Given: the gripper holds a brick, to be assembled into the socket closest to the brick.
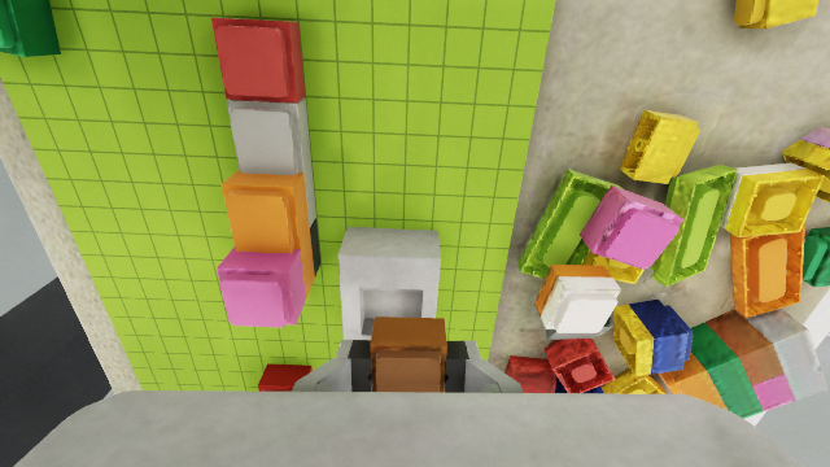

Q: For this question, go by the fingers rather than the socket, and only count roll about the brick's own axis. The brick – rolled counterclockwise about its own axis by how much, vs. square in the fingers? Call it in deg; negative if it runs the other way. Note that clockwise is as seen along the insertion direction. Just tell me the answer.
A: -0.3
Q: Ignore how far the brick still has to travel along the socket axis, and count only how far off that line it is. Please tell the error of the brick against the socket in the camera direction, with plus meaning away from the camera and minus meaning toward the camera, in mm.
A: -6.9 mm
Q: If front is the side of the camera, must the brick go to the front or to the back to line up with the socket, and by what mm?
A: To the back, 6.9 mm.
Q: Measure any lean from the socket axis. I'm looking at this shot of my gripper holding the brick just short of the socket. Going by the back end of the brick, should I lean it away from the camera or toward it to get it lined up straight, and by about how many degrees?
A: Away from the camera, 4.5°
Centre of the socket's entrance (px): (391, 313)
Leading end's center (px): (409, 344)
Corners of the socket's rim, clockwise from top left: (359, 287), (423, 290), (420, 337), (360, 335)
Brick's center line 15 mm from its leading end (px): (408, 368)
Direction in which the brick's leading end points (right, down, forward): [0.01, -0.41, 0.91]
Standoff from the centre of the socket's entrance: 29.0 mm
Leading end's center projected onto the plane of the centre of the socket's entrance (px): (410, 304)
